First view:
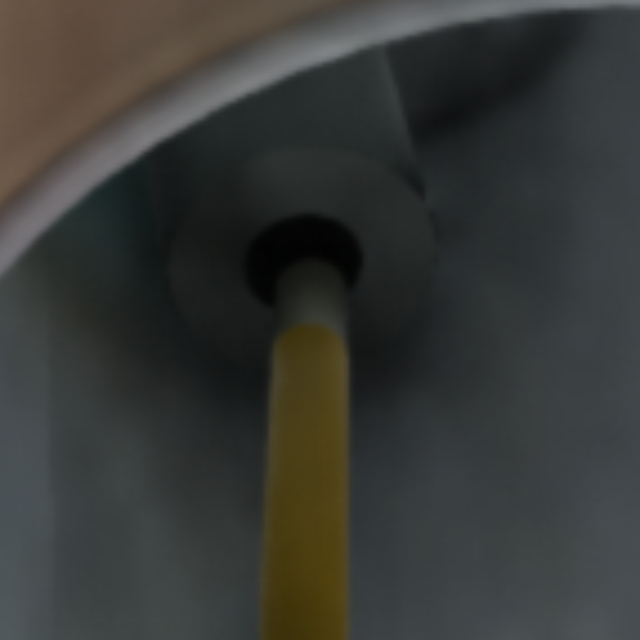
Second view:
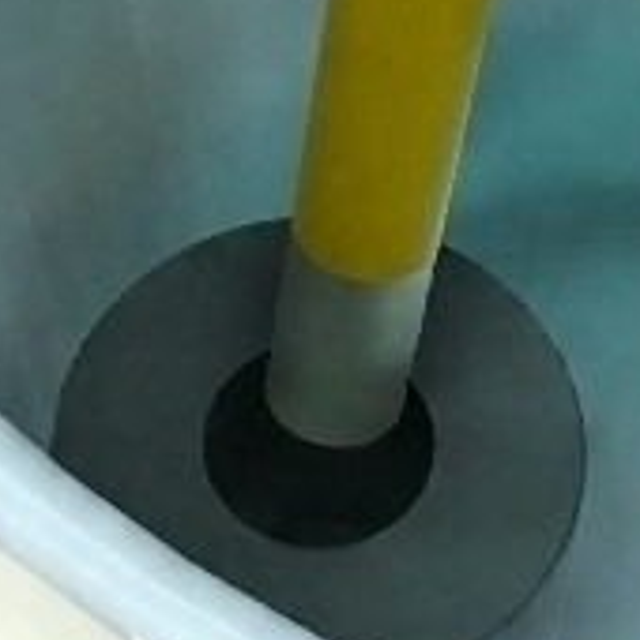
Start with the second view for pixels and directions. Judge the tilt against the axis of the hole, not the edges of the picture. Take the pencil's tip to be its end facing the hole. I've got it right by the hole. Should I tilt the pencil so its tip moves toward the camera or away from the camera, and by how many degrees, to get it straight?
Tip away from the camera, 11.0°
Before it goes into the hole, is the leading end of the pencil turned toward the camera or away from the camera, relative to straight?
toward
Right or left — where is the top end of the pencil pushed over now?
It is pushed over to the right.
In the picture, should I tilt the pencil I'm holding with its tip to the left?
No
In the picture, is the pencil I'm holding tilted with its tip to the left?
Yes
